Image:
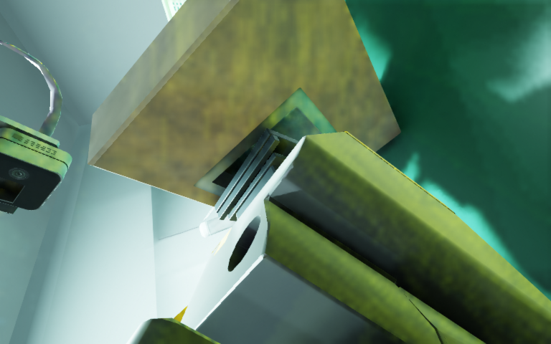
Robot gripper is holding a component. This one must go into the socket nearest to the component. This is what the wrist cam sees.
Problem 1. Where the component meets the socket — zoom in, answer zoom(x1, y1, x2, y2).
zoom(150, 74, 420, 344)
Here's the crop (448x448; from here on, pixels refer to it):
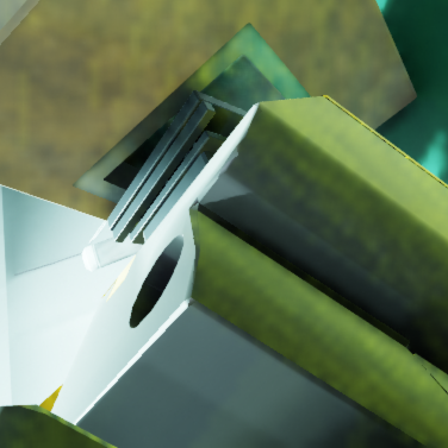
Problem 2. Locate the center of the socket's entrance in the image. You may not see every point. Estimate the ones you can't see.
(223, 157)
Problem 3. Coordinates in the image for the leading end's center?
(217, 179)
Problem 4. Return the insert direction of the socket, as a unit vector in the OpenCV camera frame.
[-0.37, -0.70, 0.61]
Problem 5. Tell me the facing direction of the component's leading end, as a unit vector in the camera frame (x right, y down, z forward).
[-0.33, -0.65, 0.68]
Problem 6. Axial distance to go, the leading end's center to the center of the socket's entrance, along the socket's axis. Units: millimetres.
4.1 mm
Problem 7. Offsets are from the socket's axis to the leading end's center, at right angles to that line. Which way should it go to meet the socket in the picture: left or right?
Right
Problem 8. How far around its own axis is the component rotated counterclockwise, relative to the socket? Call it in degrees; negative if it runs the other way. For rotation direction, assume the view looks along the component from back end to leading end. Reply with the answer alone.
+16
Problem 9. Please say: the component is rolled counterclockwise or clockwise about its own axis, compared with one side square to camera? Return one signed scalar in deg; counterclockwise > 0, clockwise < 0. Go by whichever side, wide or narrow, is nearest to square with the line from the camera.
+36
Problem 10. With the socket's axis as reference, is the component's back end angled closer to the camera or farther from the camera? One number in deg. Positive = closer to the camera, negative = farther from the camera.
+5
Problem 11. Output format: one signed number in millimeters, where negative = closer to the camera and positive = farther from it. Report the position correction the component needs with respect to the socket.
-1.9
